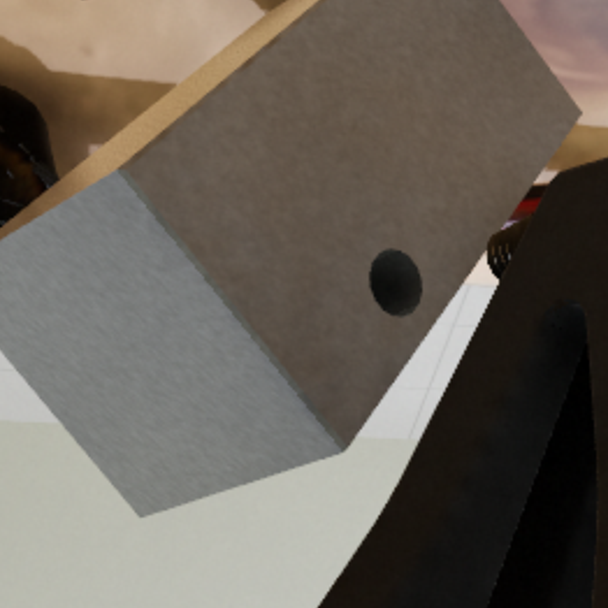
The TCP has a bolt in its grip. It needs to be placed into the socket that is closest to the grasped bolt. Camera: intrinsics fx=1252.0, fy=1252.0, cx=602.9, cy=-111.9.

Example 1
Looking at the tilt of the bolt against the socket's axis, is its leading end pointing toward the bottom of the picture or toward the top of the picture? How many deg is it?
down, 4°

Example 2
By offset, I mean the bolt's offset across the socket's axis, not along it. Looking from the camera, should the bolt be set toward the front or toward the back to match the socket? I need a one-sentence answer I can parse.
It should be set toward the back.

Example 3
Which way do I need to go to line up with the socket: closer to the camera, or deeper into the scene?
Deeper into the scene.

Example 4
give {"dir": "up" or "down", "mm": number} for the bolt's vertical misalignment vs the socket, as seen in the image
{"dir": "down", "mm": 2.3}

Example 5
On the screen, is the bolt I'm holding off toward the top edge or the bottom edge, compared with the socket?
bottom
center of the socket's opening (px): (396, 282)
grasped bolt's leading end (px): (504, 260)
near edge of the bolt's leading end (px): (486, 268)
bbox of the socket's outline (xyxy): [369, 248, 421, 317]
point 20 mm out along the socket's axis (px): (513, 232)
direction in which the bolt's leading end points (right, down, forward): [-0.72, 0.50, 0.48]
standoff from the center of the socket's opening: 21.4 mm
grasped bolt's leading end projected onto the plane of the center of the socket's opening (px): (375, 313)
